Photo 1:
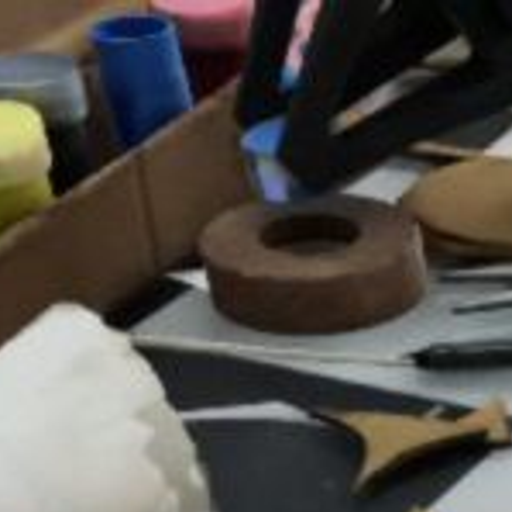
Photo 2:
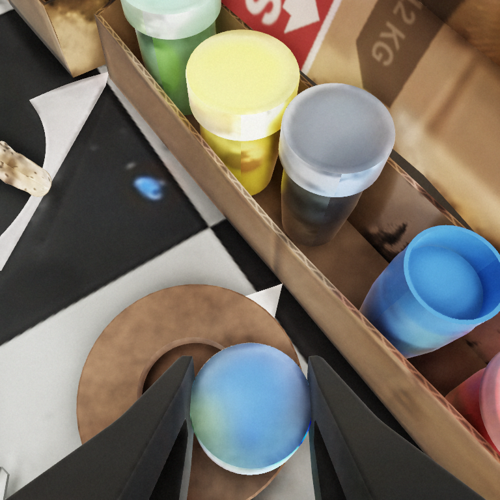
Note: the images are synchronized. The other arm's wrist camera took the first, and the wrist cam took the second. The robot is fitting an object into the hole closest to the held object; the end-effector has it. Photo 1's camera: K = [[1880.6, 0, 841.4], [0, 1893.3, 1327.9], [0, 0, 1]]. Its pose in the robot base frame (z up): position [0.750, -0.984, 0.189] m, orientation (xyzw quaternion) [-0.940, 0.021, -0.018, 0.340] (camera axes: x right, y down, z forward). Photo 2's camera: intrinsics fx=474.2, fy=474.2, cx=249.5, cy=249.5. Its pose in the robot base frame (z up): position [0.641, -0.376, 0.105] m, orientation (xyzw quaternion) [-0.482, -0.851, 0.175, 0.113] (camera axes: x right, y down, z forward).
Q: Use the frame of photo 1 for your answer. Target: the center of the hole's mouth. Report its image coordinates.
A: [309, 233]

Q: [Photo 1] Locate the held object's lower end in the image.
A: [302, 179]

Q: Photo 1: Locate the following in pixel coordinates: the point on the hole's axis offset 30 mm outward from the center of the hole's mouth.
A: [287, 113]

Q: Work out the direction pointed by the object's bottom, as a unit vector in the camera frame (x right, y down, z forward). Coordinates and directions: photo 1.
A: [0.07, 0.60, 0.80]

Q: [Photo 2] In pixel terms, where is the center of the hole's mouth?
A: [191, 390]

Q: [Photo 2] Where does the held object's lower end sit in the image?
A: [249, 412]

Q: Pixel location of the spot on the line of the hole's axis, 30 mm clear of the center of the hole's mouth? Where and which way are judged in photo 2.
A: [178, 371]

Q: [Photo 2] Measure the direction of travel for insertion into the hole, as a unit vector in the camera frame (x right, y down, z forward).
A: [-0.02, 0.41, 0.91]

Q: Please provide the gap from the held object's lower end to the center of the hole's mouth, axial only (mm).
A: 8.1

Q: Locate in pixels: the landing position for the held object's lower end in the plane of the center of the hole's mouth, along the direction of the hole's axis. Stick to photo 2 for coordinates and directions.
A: [249, 415]

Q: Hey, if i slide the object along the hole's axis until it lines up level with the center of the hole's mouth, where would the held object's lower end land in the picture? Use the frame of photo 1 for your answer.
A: [308, 210]

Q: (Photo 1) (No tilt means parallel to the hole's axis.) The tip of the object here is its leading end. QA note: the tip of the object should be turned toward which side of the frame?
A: Left

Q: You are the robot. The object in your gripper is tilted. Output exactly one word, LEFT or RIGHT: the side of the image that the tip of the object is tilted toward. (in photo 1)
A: RIGHT

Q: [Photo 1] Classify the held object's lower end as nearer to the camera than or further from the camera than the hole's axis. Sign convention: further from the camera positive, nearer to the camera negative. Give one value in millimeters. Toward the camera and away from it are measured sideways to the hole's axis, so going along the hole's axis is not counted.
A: 16.8
